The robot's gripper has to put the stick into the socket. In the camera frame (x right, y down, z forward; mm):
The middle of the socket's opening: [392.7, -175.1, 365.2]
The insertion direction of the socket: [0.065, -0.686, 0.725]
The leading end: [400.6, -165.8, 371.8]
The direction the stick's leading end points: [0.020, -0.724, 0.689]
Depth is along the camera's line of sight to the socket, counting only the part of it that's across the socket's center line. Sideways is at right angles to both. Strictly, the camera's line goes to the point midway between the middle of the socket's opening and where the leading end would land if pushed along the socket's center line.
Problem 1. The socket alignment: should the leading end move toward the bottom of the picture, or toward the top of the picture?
Up

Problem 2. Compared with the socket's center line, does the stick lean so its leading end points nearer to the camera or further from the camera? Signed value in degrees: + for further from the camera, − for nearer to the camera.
-3

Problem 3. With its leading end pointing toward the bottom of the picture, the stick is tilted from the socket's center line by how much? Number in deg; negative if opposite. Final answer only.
-2

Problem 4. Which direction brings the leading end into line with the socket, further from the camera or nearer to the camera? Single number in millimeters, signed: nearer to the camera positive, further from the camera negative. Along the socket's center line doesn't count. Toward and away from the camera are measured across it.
11
